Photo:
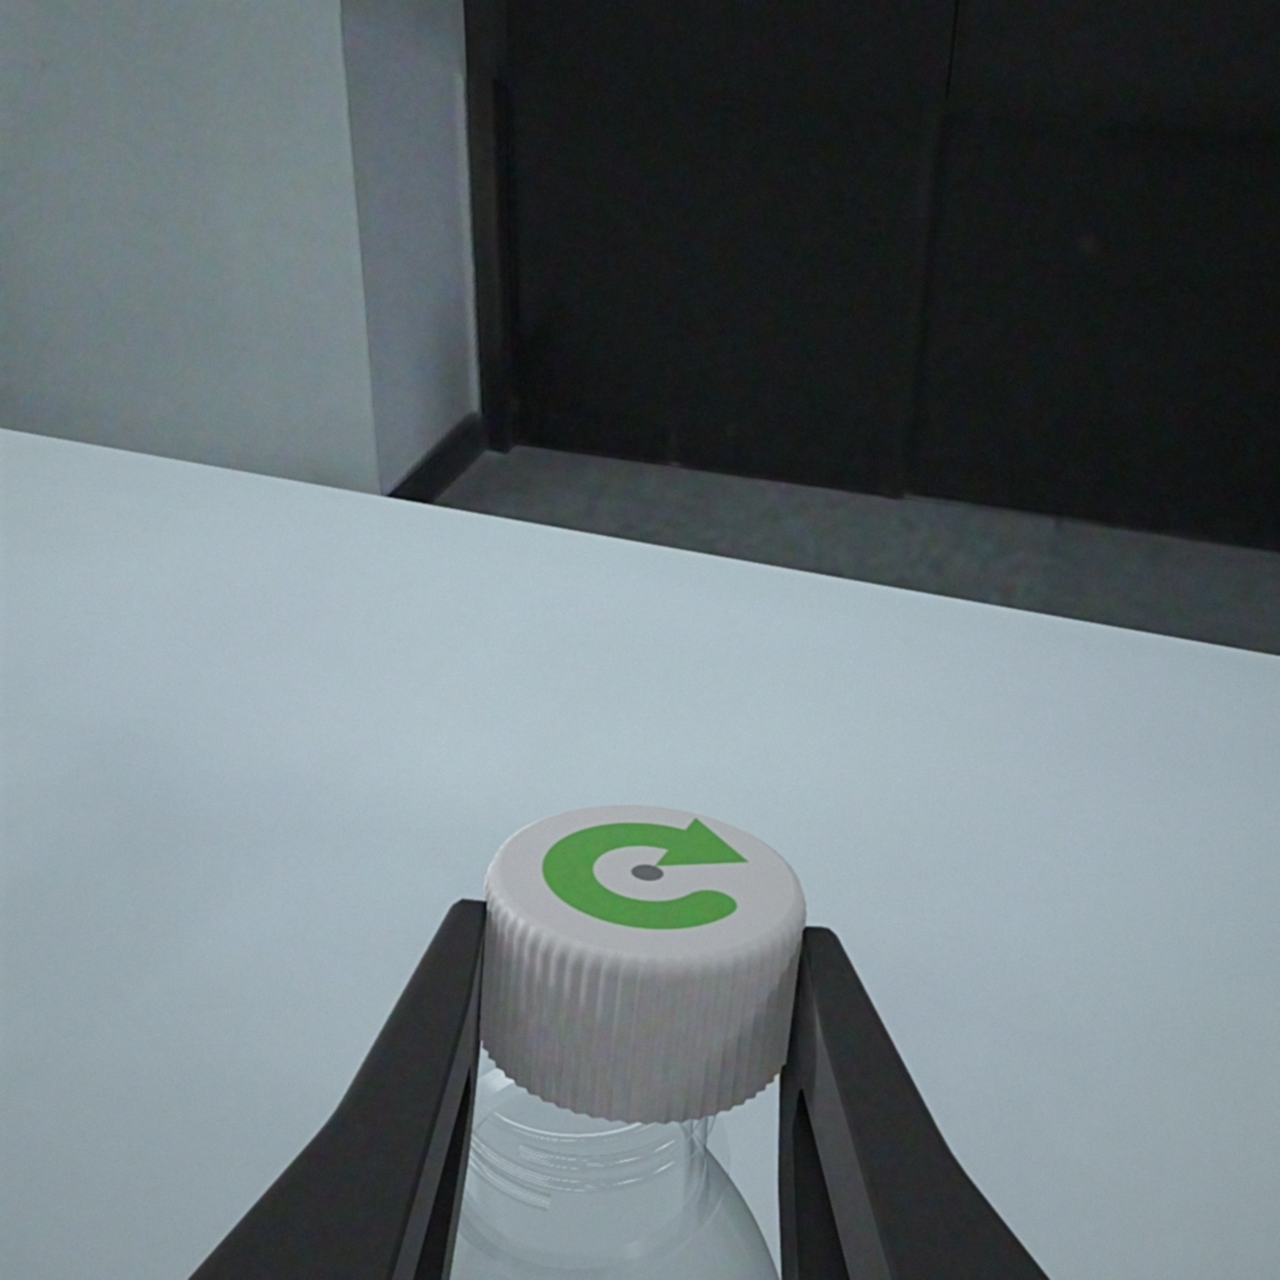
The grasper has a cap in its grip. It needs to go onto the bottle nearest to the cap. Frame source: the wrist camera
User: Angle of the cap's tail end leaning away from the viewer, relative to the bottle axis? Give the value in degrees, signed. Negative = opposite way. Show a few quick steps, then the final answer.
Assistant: If it were straight, the cap would be seen about 46° from end-on
It's seen about 55° from end-on
Its tail end leans 55 - 46 = 9° away from the viewer, so its bottom points toward the viewer
=> 9

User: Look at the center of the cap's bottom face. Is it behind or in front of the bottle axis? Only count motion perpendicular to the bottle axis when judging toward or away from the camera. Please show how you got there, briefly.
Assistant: Bottom at [633, 1021], bottle at [578, 1039]
Gap along the axis ≈ 4.9 mm
Pushed straight on, it lands at [632, 1057]
Its miss has a component of 17.9 px toward the viewer
Scale that way ≈ 7.16 px/mm
Offset = 17.9 / 7.16 = 2.5 mm
=> in front

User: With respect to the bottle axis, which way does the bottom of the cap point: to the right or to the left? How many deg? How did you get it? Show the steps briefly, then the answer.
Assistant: Bottom at [633, 1021]
10 mm back along its center line: [641, 935]
If it were straight, that would be at [634, 944]
The difference has a component of 7.6 px to the right
At about 10.27 px/mm, that's 7.6 / 10.27 = 0.7 mm
Its tail end leans asin(0.7 / 10) = 4° that way, so its bottom points to the left
=> left, 4°

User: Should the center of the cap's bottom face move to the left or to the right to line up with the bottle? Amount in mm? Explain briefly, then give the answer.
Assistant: Bottom at [633, 1021], bottle at [578, 1039]
Gap along the axis ≈ 4.9 mm
Pushed straight on, it lands at [632, 1057]
Its miss has a component of 54.0 px to the right
Scale that way ≈ 9.76 px/mm
Offset = 54.0 / 9.76 = 5.5 mm
=> left, 5.5 mm

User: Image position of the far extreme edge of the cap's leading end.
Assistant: [629, 936]

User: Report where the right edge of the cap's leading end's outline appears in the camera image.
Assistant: [789, 1030]

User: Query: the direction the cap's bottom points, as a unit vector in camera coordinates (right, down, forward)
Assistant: [-0.08, 0.93, 0.35]

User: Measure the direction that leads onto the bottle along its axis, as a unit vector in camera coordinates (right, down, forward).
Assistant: [-0.01, 0.87, 0.50]
